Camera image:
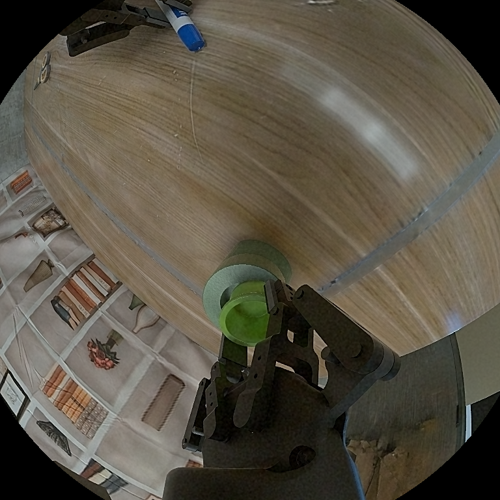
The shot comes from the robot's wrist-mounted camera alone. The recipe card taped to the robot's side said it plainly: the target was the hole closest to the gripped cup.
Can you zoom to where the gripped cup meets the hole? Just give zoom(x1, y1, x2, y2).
zoom(180, 230, 300, 350)
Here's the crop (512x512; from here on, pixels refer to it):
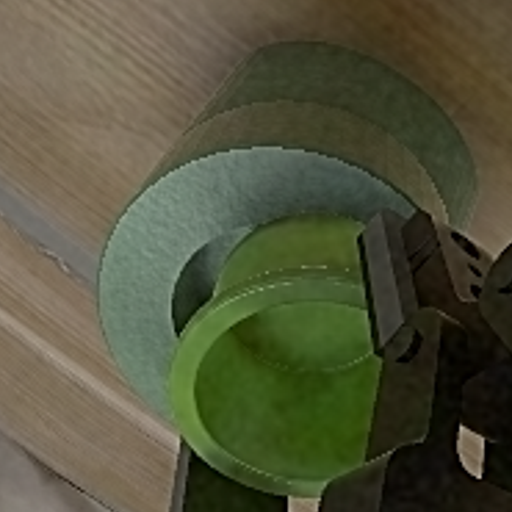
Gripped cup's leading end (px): [313, 295]
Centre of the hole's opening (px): [275, 320]
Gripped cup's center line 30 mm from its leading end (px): [313, 383]
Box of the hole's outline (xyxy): [172, 224, 381, 405]
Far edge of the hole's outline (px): [258, 403]
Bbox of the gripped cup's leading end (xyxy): [218, 210, 408, 369]
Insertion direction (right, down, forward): [0.09, -0.25, 0.96]
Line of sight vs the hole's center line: 31°
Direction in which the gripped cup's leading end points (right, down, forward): [0.01, -0.32, 0.95]
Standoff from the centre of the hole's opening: 5 mm
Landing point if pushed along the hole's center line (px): [314, 284]
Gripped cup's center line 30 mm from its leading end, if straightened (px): [300, 373]
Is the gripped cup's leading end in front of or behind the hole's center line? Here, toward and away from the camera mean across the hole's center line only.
In front
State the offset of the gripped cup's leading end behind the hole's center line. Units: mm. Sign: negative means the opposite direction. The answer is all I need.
-11
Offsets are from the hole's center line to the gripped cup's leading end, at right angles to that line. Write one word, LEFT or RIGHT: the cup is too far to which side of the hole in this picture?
RIGHT
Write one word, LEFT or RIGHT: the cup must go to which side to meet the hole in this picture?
LEFT
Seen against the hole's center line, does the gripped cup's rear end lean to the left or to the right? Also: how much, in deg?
Right, 5°
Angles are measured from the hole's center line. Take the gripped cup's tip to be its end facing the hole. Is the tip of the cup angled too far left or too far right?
Too far left
